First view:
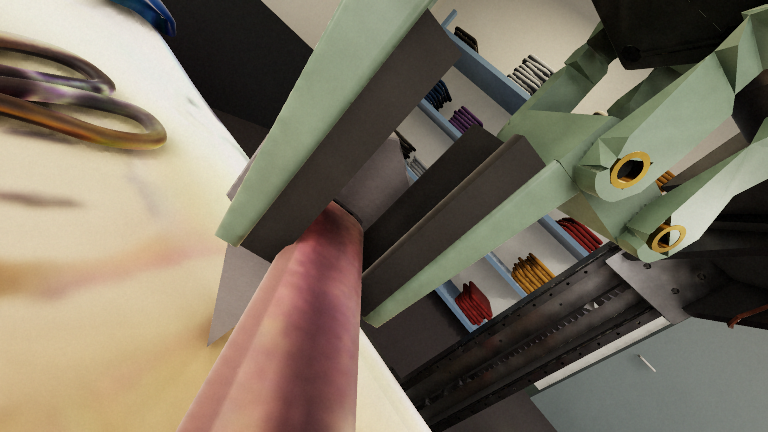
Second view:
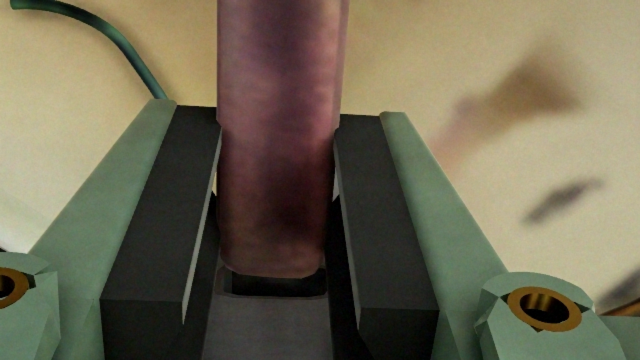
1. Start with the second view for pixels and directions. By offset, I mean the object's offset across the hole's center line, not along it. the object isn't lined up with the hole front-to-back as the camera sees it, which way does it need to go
back, away from the camera
